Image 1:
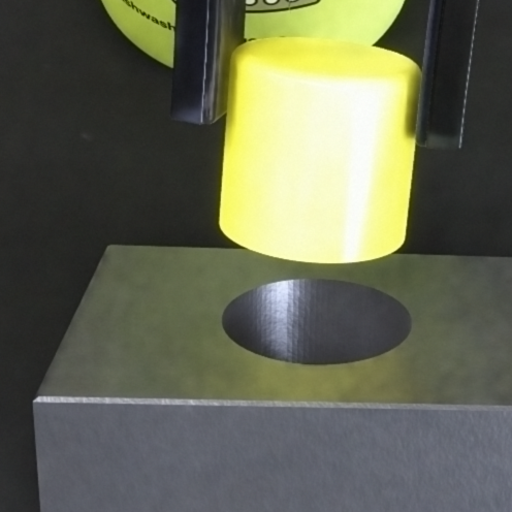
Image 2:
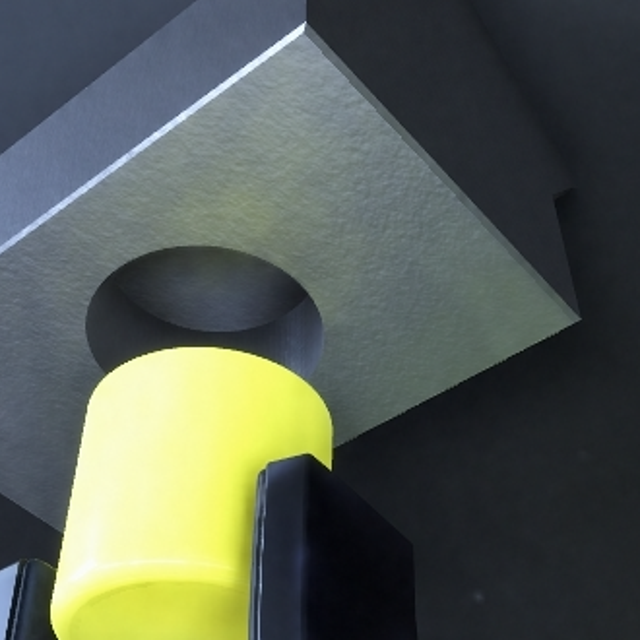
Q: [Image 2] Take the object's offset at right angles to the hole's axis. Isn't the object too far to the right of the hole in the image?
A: Yes
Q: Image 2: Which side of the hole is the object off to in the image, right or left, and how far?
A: Right, 1.8 mm
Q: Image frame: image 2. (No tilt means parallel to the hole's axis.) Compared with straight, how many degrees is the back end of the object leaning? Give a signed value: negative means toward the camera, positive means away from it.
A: +4°
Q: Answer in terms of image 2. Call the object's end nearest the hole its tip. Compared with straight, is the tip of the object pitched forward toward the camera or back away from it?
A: The tip is pitched forward toward the camera.
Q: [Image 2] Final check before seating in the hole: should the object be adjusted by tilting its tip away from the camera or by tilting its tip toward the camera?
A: It should be adjusted by tilting its tip 4° away from the camera.
